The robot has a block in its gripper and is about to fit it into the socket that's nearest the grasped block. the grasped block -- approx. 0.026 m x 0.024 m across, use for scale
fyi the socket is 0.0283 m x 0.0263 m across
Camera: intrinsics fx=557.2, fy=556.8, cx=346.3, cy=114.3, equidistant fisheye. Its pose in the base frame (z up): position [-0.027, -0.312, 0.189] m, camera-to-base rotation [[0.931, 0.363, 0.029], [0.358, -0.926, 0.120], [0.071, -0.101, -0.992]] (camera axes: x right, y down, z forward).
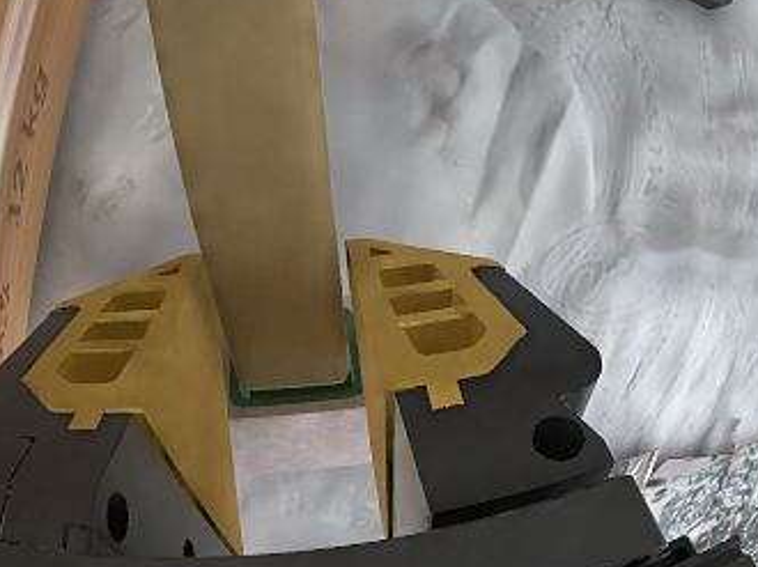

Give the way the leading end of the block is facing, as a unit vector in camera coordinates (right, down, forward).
[0.07, 0.90, 0.42]
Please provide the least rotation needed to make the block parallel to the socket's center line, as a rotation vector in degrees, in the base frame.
[1, 1, 0]
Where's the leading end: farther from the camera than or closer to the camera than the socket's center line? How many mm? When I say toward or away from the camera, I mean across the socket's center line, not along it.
Closer, 3.9 mm
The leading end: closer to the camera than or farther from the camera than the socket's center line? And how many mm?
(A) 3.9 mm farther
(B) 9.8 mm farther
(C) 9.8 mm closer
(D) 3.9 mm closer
D
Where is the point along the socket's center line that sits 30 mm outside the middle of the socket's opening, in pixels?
[278, 270]
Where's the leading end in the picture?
[294, 353]
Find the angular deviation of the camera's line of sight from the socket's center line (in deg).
40 degrees
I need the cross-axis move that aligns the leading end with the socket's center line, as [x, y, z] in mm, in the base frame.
[-1.3, 1.6, -3.3]
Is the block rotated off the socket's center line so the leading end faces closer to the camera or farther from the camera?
Closer
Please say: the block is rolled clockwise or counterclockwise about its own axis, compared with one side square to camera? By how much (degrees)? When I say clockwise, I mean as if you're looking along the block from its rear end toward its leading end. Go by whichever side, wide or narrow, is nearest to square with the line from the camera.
Clockwise, 7 degrees
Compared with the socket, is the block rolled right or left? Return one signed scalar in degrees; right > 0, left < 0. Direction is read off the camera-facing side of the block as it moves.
-2
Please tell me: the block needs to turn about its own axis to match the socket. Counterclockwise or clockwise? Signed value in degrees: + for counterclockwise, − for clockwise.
2
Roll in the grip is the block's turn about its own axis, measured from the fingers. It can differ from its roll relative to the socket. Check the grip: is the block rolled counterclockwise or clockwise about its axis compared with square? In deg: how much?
Clockwise, 2 degrees
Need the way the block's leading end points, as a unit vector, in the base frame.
[0.40, -0.76, -0.51]
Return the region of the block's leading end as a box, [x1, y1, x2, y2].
[242, 316, 349, 393]
